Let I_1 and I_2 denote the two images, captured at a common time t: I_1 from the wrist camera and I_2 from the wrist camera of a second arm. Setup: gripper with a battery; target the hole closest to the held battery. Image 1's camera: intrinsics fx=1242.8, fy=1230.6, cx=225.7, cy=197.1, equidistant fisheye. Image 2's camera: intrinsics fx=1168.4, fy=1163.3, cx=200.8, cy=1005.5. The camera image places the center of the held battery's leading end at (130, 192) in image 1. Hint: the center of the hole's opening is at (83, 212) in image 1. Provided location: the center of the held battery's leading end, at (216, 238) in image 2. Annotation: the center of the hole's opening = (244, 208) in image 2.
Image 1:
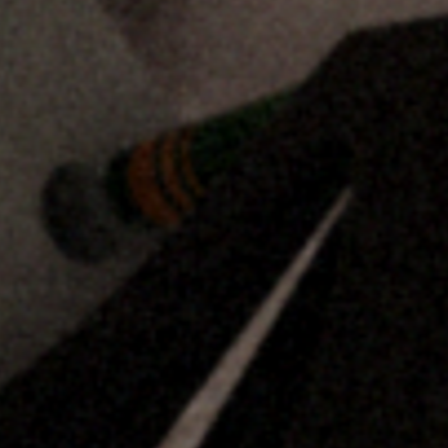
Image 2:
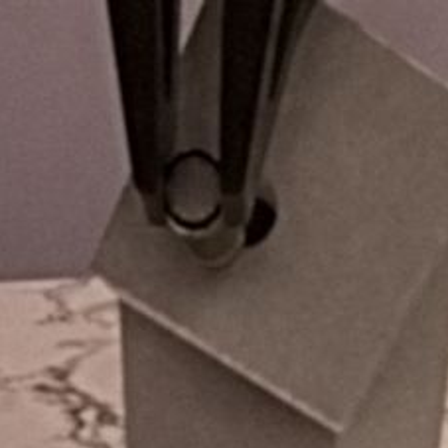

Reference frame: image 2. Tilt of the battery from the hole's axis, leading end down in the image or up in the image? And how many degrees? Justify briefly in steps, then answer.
Leading end at (216, 238)
30 mm back along its center line: (201, 205)
If it were straight, that would be at (205, 206)
The difference has a component of 1.2 px up in the image
At about 7.62 px/mm, that's 1.2 / 7.62 = 0.2 mm
Its back end leans asin(0.2 / 30) = 0° that way
Answer: 0°

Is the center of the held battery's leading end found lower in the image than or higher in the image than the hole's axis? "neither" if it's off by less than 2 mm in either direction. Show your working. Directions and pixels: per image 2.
Leading end at (216, 238), hole at (244, 208)
Gap along the axis ≈ 1.4 mm
Pushed straight in, it lands at (217, 239)
Its miss has a component of 31.0 px down in the image
Scale that way ≈ 6.6 px/mm
Offset = 31.0 / 6.6 = 4.7 mm
Answer: lower

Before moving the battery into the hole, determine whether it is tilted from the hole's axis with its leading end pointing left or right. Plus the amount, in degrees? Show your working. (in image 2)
Leading end at (216, 238)
30 mm back along its center line: (201, 205)
If it were straight, that would be at (205, 206)
The difference has a component of 4.4 px left
At about 6.37 px/mm, that's 4.4 / 6.37 = 0.7 mm
Its back end leans asin(0.7 / 30) = 1° that way, so its leading end points right
Answer: right, 1°
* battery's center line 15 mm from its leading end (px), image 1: (224, 160)
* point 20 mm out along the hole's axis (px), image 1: (208, 166)
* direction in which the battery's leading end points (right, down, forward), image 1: [-0.72, 0.23, 0.65]
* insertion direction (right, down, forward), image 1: [-0.71, 0.25, 0.66]
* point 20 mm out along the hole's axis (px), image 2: (239, 185)
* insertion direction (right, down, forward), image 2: [0.07, -0.43, 0.90]
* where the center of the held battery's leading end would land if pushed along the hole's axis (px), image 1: (123, 195)

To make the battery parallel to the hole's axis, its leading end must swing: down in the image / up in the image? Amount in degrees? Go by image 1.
down, 1°

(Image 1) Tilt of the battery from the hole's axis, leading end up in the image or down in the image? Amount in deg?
up, 1°
